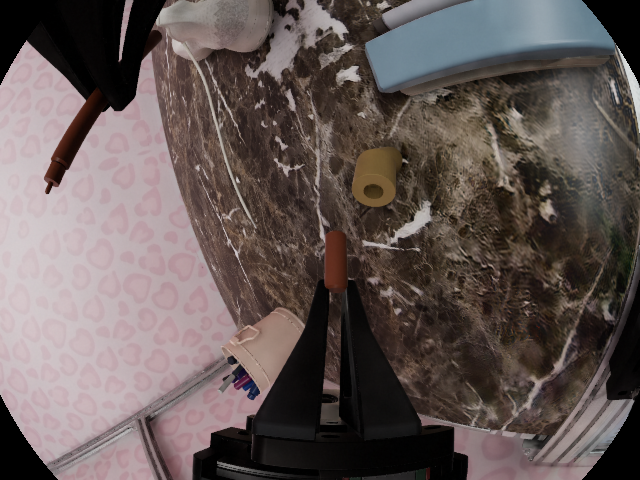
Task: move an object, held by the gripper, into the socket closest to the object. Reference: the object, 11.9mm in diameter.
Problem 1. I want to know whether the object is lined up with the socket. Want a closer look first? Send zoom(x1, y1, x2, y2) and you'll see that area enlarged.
zoom(260, 170, 410, 320)
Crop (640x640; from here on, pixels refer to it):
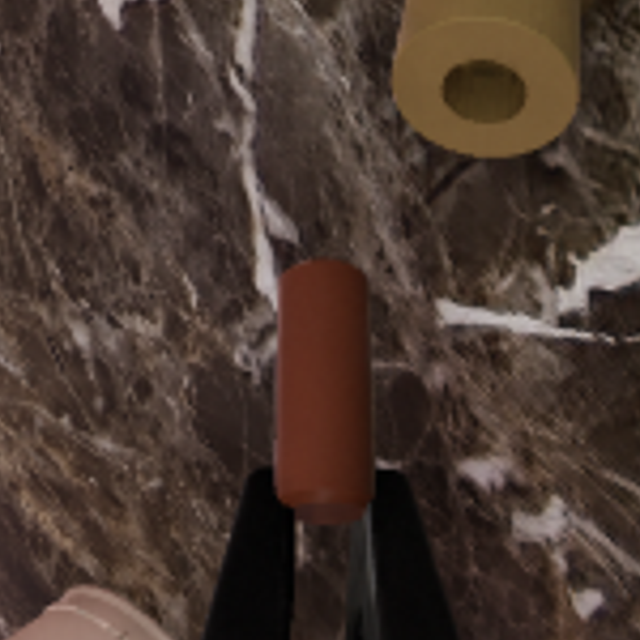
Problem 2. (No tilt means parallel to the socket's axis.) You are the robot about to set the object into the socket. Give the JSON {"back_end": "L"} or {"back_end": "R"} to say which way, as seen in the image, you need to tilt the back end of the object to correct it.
{"back_end": "L"}
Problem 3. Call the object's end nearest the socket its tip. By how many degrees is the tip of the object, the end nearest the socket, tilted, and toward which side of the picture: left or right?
12° to the left
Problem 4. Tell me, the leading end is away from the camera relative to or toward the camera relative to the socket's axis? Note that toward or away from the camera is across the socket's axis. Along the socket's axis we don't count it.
away
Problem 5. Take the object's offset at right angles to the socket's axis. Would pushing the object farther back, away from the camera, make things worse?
Yes
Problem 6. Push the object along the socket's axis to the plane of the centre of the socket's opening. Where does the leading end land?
[365, 91]
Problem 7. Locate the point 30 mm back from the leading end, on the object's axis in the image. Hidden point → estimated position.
[325, 497]
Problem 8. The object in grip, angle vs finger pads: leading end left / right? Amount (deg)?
left, 2°
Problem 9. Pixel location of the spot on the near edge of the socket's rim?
[491, 60]
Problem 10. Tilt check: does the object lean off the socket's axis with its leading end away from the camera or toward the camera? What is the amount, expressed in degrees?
toward, 6°
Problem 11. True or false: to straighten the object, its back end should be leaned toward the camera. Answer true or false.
true
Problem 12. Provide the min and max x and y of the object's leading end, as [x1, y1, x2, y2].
[278, 252, 369, 297]
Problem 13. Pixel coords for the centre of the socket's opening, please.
[484, 92]
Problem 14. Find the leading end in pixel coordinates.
[323, 275]
